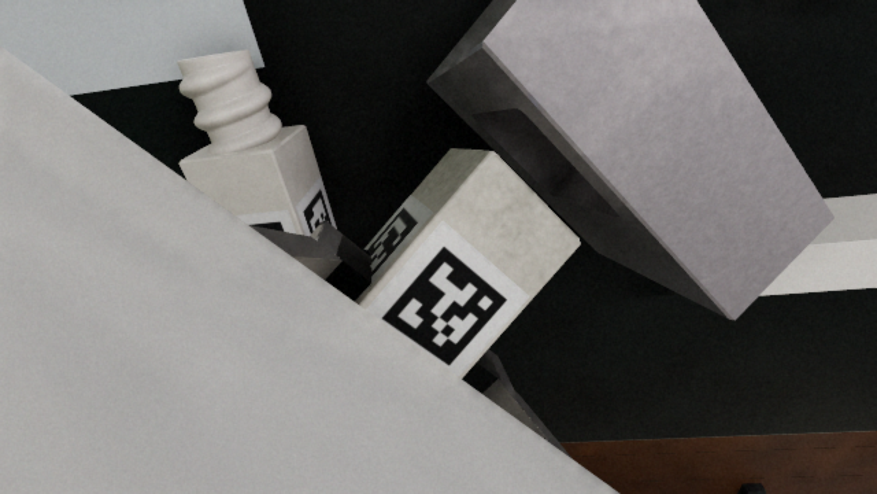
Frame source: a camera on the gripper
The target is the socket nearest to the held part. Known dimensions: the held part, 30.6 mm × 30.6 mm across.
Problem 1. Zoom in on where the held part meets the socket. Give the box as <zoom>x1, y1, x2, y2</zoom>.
<zoom>350, 50, 680, 380</zoom>
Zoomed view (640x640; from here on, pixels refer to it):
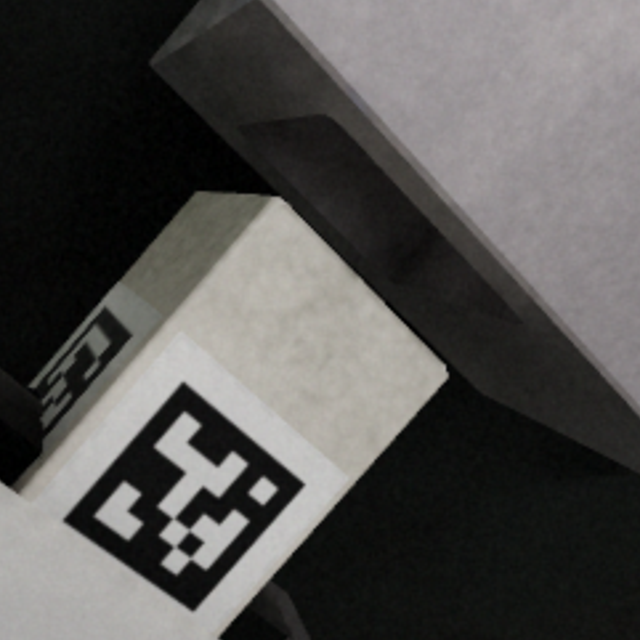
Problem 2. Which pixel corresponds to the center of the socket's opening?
(365, 216)
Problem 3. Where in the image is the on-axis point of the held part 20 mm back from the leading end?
(210, 392)
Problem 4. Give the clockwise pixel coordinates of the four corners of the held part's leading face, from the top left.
(198, 187), (278, 192), (455, 374), (338, 324)
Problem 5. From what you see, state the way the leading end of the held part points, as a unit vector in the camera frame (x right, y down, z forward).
[0.65, -0.76, -0.04]
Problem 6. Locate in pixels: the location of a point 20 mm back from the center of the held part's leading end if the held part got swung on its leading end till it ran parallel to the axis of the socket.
(210, 392)
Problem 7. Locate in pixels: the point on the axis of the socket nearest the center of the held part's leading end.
(316, 272)
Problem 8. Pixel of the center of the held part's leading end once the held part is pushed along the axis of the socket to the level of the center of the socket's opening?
(363, 215)
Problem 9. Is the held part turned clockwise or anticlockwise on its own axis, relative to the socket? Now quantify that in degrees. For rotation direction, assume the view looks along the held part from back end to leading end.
Clockwise, 1 degree
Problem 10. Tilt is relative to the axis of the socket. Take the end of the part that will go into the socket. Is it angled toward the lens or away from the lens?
Away from the lens
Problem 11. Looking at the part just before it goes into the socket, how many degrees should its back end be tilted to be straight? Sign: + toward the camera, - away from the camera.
-3°
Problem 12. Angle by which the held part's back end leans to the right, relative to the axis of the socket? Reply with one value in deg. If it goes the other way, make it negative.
0
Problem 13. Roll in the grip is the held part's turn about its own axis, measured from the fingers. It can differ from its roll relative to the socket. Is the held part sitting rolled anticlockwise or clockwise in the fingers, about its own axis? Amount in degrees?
Clockwise, 1 degree
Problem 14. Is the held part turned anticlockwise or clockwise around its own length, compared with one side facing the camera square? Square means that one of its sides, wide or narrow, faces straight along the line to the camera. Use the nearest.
Clockwise
